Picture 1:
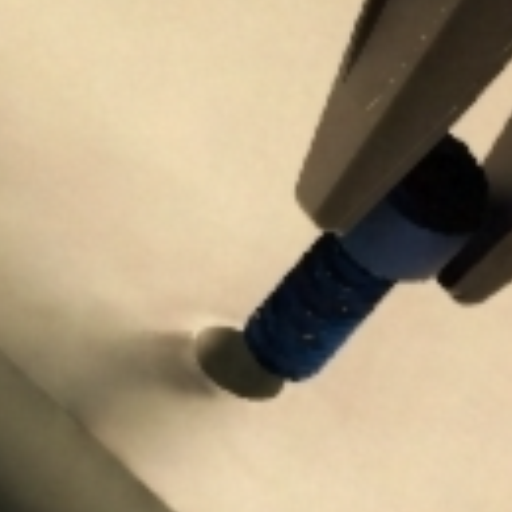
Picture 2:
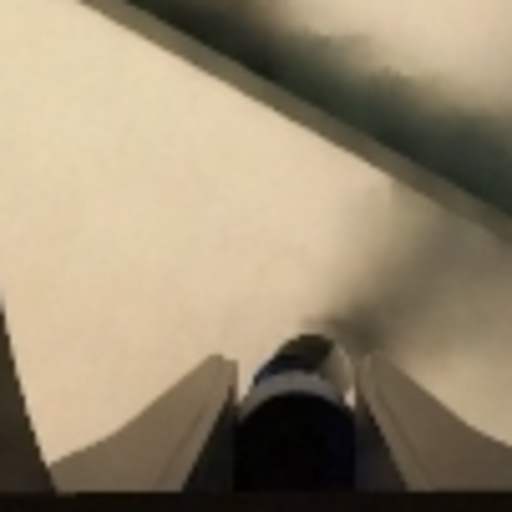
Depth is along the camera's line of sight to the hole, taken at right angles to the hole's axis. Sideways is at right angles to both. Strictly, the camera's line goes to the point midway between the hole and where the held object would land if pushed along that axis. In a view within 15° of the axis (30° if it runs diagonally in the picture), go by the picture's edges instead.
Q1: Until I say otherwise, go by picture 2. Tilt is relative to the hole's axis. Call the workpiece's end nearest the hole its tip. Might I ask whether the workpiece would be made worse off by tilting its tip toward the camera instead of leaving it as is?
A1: No

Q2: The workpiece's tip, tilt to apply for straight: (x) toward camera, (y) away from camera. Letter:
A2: x

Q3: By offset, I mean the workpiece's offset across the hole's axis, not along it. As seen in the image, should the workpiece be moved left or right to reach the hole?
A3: Right

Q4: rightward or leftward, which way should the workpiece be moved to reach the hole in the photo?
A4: rightward

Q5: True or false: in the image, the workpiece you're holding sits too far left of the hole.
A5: True
